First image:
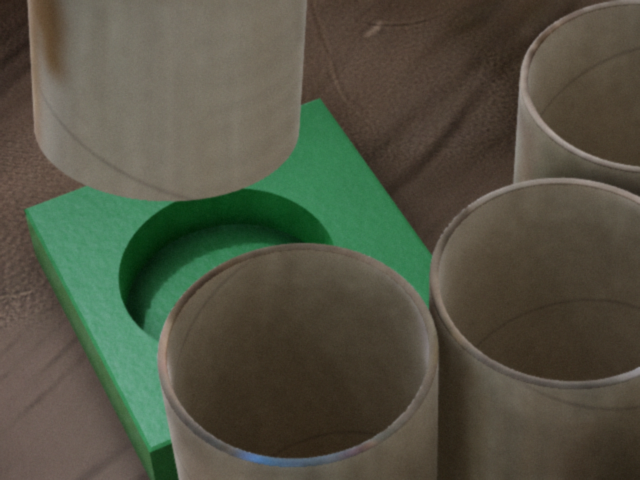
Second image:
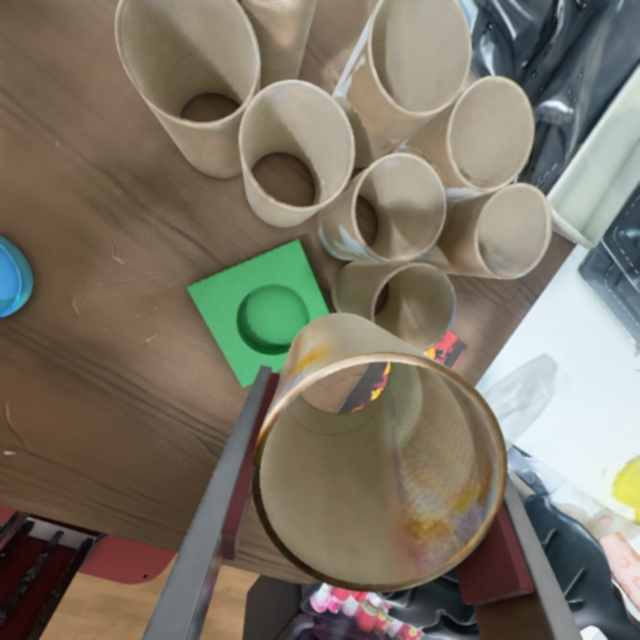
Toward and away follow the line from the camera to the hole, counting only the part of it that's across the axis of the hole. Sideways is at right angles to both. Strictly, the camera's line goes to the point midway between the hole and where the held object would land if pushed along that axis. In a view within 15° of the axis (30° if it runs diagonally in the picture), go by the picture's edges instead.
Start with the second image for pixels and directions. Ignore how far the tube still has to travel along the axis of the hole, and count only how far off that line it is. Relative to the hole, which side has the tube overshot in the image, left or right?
Right
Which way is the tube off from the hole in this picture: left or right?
right
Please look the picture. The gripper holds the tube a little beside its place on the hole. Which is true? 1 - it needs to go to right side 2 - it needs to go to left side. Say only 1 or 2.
2
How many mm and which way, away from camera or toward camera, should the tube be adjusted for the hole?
20.7 mm toward the camera.
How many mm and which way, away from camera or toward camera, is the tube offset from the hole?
20.7 mm away from the camera.
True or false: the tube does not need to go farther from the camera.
True
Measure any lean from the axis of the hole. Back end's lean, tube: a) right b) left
b
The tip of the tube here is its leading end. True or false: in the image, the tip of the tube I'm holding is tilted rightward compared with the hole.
True
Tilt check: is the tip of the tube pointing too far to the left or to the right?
right
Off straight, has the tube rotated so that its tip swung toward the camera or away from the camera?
Away from the camera
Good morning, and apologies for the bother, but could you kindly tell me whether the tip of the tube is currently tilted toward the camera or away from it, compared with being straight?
Away
